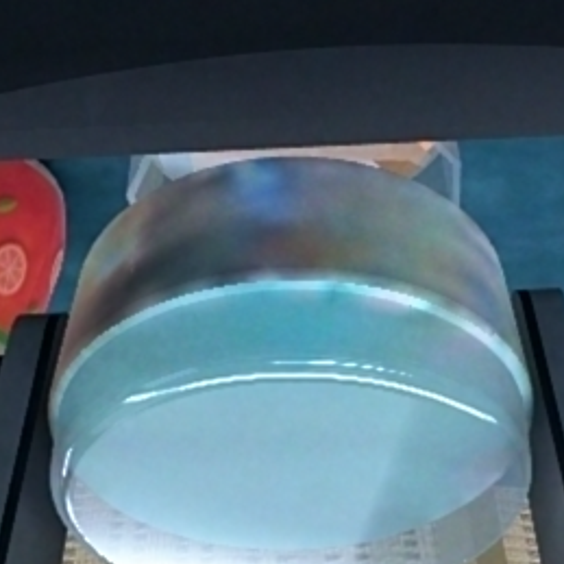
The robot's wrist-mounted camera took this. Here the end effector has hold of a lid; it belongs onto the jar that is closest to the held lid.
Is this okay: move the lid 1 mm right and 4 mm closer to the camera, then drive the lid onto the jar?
Not yet. That move goes the wrong way. Tilt the lid's back end 11° farther from the camera, pivoting on its leading end. Move the lid 1 mm right and 4 mm farther from the camera. Then guide it straight on.
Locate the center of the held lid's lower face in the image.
[293, 313]
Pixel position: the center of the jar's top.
[296, 206]
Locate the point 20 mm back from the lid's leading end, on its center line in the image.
[293, 426]
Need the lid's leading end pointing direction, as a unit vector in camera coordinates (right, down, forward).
[-0.03, -0.62, 0.79]
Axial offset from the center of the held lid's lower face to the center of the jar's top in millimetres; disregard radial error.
24 mm
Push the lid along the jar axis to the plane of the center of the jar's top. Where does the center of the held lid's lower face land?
[292, 193]
